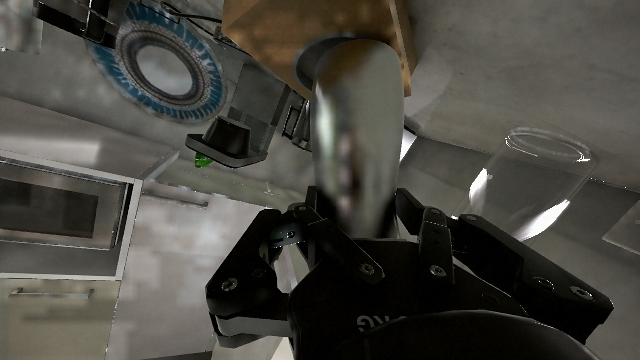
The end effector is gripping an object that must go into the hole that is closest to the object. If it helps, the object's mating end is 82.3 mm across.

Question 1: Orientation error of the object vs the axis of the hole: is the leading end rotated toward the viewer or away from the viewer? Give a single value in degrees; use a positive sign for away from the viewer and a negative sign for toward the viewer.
-1
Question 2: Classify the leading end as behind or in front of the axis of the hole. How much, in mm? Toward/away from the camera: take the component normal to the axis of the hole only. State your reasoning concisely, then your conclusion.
Leading end at (355, 71), hole at (338, 73)
Gap along the axis ≈ 4.4 mm
Pushed straight in, it lands at (355, 67)
Its miss has a component of 5.1 px toward the viewer
Scale that way ≈ 0.68 px/mm
Offset = 5.1 / 0.68 = 7.5 mm
Final answer: In front, 7.5 mm
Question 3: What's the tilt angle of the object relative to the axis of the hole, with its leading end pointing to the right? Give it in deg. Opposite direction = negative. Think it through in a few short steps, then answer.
Leading end at (355, 71)
50 mm back along its center line: (355, 120)
If it were straight, that would be at (356, 120)
The difference has a component of 0.9 px to the left
At about 1.07 px/mm, that's 0.9 / 1.07 = 0.8 mm
Its back end leans asin(0.8 / 50) = 1° that way, so its leading end points to the right
Final answer: 1
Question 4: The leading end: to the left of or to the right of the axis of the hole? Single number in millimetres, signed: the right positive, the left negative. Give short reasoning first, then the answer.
Leading end at (355, 71), hole at (338, 73)
Gap along the axis ≈ 4.4 mm
Pushed straight in, it lands at (355, 67)
Its miss has a component of 17.5 px to the right
Scale that way ≈ 1.01 px/mm
Offset = 17.5 / 1.01 = 17.3 mm
Final answer: 17.3
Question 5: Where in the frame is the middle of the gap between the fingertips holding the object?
(353, 193)
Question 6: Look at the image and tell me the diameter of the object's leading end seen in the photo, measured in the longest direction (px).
83 px
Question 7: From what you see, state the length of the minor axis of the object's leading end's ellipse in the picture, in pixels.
55 px
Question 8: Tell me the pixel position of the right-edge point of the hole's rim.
(382, 70)
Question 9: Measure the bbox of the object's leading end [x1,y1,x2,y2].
[316, 37, 398, 93]
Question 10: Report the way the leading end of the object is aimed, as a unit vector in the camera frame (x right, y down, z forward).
[0.04, -0.99, 0.09]
